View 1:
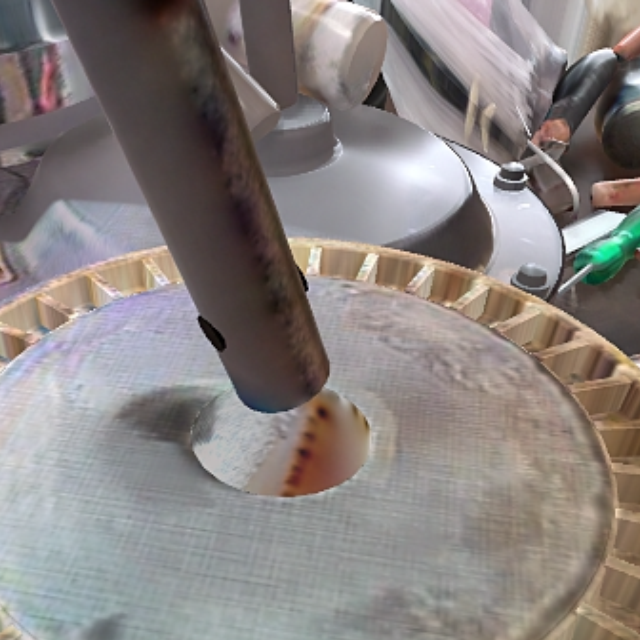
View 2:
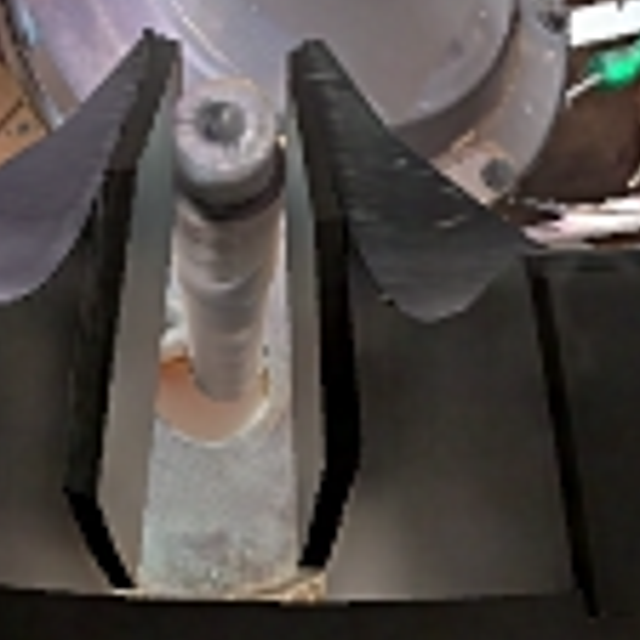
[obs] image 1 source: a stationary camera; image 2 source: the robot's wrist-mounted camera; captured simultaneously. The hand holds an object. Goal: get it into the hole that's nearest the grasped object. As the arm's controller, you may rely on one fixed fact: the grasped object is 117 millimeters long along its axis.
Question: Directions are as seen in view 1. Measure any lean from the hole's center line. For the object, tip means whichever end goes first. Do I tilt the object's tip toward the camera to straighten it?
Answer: Yes.

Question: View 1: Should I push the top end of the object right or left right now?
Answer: Right

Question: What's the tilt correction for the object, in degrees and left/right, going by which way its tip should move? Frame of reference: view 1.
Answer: 18° left
